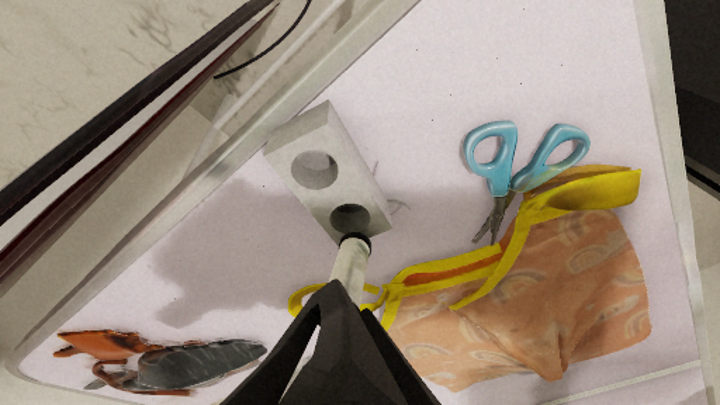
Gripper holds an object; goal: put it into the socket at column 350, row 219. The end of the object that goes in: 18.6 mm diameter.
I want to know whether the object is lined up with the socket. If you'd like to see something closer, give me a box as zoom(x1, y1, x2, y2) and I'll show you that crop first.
zoom(270, 160, 440, 330)
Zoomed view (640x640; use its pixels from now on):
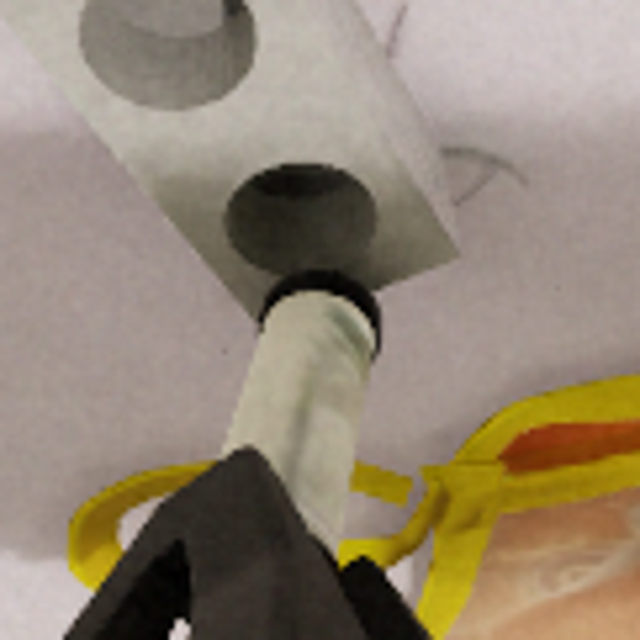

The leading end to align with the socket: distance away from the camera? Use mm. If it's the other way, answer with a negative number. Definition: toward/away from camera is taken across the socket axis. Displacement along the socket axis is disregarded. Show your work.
Leading end at (322, 318), socket at (301, 221)
Gap along the axis ≈ 5.4 mm
Pushed straight in, it lands at (321, 292)
Its miss has a component of 71.9 px farther from the camera
Scale that way ≈ 4.79 px/mm
Offset = 71.9 / 4.79 = 15.0 mm
=> -15.0

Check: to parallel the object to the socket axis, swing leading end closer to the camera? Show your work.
If it were straight, the object would be seen about 47° from end-on
It's seen about 37° from end-on
Its rear end leans 47 - 37 = 10° closer to the camera, so its leading end points farther from the camera
=> Yes

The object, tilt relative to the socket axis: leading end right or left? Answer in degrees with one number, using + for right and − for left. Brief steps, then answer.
Leading end at (322, 318)
30 mm back along its center line: (292, 459)
If it were straight, that would be at (333, 490)
The difference has a component of 39.5 px left
At about 7.78 px/mm, that's 39.5 / 7.78 = 5.1 mm
Its rear end leans asin(5.1 / 30) = 10° that way, so its leading end points right
=> 10

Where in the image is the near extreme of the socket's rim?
(297, 162)

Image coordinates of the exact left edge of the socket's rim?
(223, 226)

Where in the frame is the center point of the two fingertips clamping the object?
(270, 536)

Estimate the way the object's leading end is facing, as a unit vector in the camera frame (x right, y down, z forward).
[0.12, -0.48, 0.87]

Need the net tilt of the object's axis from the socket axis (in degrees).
15
